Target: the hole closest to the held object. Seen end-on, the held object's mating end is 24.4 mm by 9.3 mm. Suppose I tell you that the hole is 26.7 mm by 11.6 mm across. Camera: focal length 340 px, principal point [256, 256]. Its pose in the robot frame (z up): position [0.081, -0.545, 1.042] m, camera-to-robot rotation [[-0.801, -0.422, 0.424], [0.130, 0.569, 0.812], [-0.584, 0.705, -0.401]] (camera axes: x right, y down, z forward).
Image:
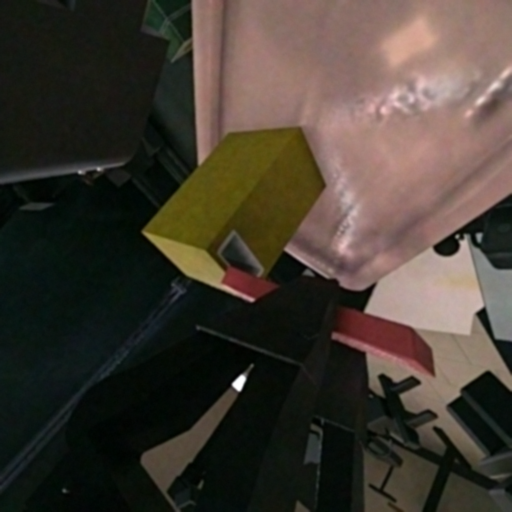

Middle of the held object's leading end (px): [241, 284]
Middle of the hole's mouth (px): [242, 261]
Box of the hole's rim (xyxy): [219, 233, 261, 287]
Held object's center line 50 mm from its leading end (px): [339, 322]
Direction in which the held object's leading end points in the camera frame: [-0.69, -0.20, 0.69]
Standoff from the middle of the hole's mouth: 8.7 mm
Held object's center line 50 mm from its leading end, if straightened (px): [341, 321]
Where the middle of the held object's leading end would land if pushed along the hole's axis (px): [228, 280]

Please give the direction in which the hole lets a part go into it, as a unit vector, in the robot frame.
[0.93, 0.36, 0.00]

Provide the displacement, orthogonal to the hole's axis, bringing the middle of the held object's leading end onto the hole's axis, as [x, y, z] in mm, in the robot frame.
[0.3, -0.7, -11.0]

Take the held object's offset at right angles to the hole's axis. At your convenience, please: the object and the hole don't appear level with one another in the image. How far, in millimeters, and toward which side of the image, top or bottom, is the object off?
Toward the bottom, 10.0 mm

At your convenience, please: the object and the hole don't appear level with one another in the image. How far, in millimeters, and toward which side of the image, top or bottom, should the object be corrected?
Toward the top, 10.0 mm

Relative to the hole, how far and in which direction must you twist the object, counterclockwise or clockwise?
Twist it 13° clockwise.

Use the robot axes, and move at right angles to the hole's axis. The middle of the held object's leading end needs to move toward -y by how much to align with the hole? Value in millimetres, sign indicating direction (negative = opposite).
0.7

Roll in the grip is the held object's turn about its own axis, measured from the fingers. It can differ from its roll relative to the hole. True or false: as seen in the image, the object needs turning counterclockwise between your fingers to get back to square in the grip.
False

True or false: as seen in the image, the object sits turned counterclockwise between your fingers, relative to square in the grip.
True

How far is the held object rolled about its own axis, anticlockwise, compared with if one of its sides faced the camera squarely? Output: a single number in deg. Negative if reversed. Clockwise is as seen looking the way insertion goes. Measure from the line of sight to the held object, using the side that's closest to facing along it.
-7

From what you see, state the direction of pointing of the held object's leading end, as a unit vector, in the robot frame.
[0.93, 0.36, -0.01]

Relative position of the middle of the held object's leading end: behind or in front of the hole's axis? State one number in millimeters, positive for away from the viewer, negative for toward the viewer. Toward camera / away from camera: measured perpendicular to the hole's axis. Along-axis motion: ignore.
-4.6

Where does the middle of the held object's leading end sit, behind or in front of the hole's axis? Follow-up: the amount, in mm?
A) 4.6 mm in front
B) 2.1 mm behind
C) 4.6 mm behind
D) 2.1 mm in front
A

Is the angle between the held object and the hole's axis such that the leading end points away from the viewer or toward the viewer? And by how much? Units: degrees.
Away, 1°

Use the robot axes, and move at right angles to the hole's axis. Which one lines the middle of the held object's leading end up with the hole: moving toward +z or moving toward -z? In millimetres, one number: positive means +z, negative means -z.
-11.0
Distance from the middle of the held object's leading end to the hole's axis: 11.0 mm
